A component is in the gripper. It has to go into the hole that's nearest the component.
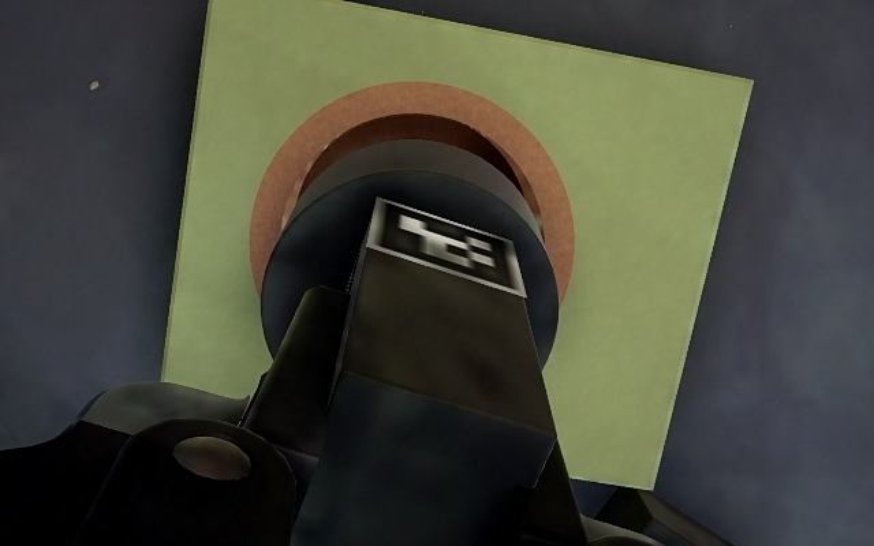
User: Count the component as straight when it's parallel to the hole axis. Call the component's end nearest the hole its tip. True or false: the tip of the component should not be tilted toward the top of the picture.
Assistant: True

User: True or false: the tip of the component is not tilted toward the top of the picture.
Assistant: False

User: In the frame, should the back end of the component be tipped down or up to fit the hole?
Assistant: up

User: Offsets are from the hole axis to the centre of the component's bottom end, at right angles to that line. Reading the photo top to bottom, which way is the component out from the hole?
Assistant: Toward the bottom

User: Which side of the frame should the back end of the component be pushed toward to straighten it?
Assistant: Right

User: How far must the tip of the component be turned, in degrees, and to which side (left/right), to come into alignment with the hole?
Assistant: 2 degrees, left

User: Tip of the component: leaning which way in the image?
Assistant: Right
